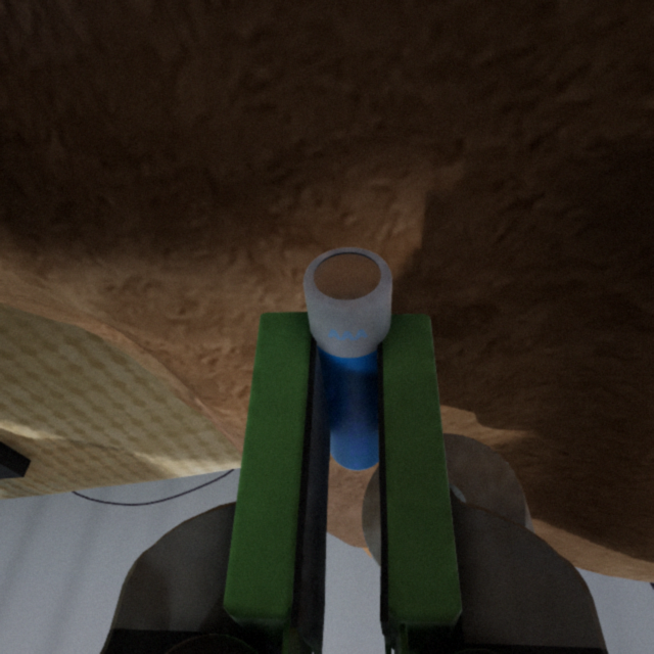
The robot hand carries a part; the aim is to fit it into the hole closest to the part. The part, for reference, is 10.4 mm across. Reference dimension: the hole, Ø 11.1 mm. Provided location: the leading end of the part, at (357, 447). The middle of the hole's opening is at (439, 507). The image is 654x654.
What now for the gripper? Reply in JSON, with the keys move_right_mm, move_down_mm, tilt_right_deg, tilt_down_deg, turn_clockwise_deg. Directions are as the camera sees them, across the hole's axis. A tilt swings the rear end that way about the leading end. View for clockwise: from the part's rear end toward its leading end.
{"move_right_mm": 9.3, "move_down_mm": 4.5, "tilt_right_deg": -18, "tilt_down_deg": -1, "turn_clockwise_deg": 0}
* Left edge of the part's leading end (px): (329, 448)
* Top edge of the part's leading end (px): (356, 422)
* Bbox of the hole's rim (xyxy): [412, 481, 466, 535]
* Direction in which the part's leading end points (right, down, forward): [0.07, 0.63, 0.77]
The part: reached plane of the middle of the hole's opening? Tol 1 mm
No
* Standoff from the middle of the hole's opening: 22.7 mm
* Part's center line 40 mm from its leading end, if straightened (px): (252, 311)
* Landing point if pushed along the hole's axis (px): (392, 493)
